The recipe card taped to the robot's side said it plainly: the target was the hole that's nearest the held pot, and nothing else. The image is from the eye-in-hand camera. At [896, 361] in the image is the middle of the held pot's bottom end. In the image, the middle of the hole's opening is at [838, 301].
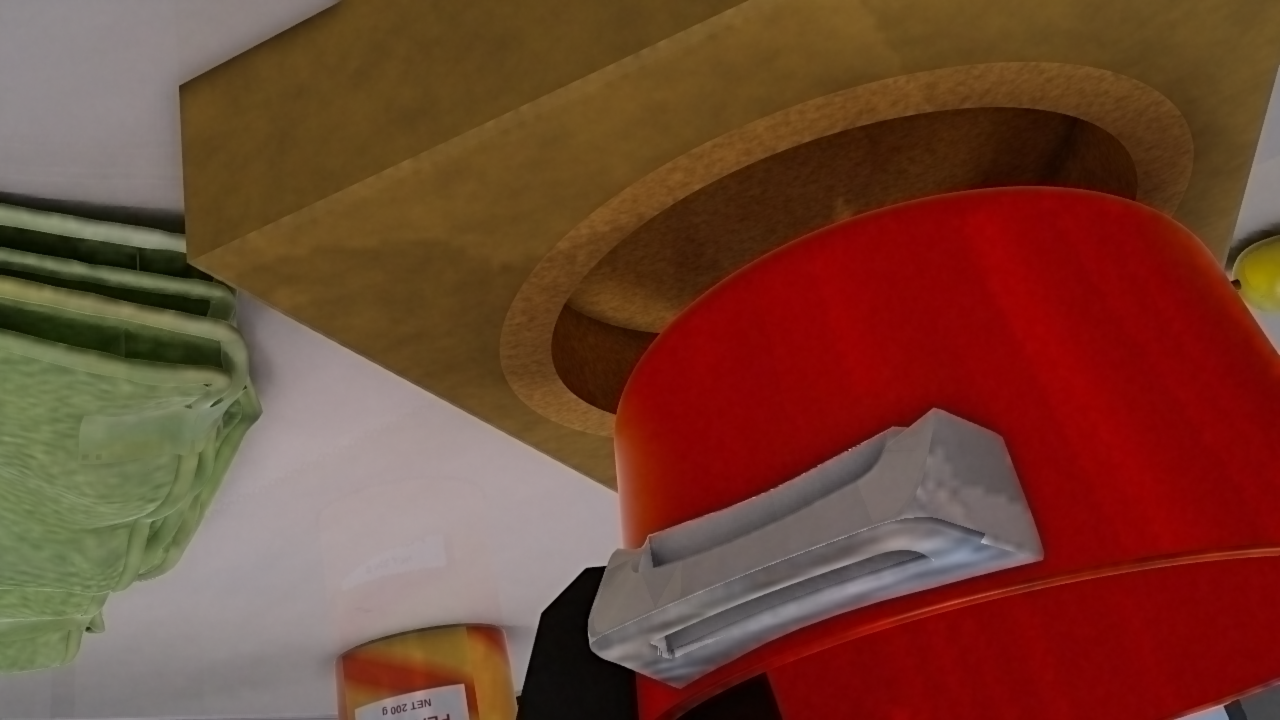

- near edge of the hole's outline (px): [780, 150]
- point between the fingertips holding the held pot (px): [642, 601]
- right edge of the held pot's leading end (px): [1178, 274]
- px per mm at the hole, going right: 7.0
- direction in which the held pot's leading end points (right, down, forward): [-0.15, -0.84, 0.52]
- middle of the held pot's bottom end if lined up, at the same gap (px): [864, 374]
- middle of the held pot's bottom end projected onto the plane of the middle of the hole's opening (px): [870, 287]
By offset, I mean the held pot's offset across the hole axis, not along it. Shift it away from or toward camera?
Away
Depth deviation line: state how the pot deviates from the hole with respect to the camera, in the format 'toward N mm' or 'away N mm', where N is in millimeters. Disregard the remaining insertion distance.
toward 1 mm
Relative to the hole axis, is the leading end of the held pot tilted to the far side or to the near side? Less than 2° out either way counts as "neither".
far side
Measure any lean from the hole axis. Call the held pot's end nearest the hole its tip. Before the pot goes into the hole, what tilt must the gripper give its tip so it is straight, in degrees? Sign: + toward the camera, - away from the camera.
+8°
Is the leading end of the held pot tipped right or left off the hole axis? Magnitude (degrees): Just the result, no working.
1° right
